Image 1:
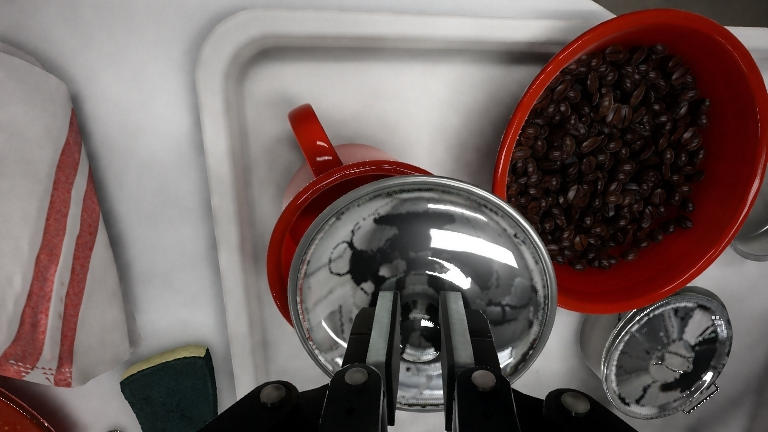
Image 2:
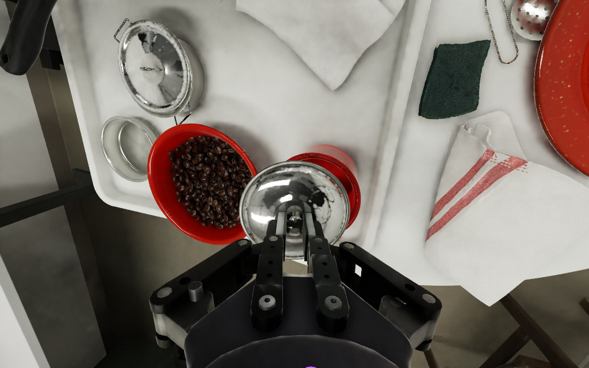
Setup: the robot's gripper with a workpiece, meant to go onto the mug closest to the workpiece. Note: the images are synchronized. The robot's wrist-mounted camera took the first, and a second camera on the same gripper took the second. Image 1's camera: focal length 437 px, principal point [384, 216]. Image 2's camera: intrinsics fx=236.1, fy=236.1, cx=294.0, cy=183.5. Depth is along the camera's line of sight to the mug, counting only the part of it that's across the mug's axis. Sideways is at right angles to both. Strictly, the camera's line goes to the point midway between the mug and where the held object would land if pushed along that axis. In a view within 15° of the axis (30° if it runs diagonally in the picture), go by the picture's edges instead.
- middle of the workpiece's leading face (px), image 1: [418, 302]
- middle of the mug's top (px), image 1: [376, 265]
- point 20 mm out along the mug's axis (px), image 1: [386, 286]
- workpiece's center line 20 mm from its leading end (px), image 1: [418, 334]
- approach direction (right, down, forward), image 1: [-0.20, -0.31, 0.93]
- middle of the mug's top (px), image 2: [312, 199]
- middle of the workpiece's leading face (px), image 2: [294, 213]
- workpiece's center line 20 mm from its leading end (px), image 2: [295, 225]
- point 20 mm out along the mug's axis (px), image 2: [308, 208]
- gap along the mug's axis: 34.0 mm
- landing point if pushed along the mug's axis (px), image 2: [303, 198]
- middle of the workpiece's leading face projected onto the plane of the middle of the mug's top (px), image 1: [397, 263]

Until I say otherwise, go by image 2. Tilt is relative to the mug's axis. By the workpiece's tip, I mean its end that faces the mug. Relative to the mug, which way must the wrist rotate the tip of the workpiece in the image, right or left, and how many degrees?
Right, 15 degrees

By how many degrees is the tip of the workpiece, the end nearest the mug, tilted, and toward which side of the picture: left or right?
15° to the left

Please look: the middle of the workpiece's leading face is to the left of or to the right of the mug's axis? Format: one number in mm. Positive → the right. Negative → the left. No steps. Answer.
-8.4
